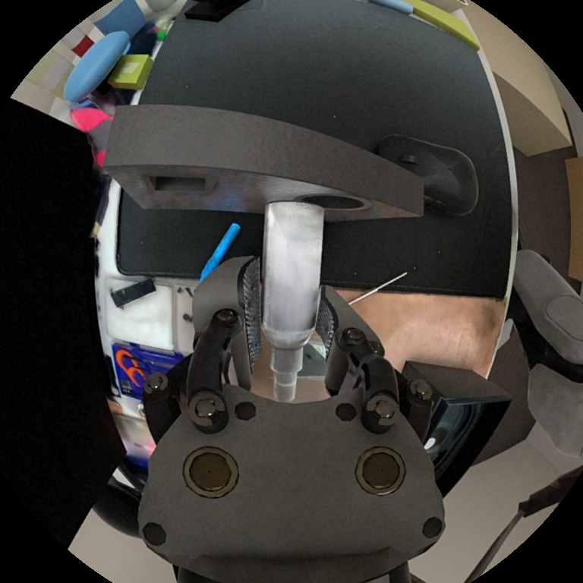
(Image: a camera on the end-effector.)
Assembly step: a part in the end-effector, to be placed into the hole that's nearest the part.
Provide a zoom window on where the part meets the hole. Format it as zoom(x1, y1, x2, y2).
zoom(180, 190, 440, 450)
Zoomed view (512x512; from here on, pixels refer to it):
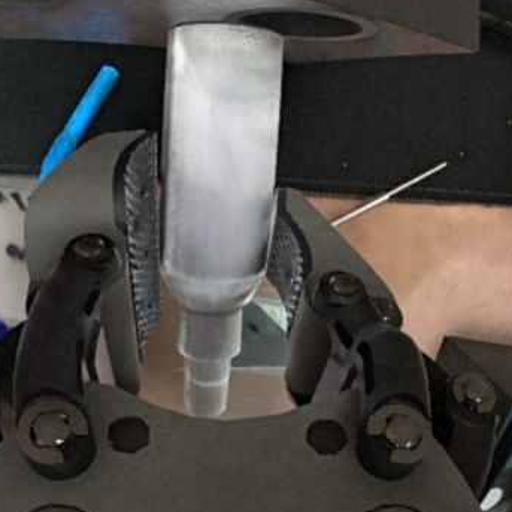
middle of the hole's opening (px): (300, 25)
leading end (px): (225, 26)
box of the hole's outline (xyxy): [237, 11, 363, 37]
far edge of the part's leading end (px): (229, 35)
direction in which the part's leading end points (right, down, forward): [0.06, -0.98, -0.18]
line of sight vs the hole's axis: 78°

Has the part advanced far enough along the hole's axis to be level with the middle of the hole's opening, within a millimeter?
yes
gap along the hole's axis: 0 mm
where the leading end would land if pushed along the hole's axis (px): (225, 25)

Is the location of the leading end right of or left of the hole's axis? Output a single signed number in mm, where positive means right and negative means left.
-19

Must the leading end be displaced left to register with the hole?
no
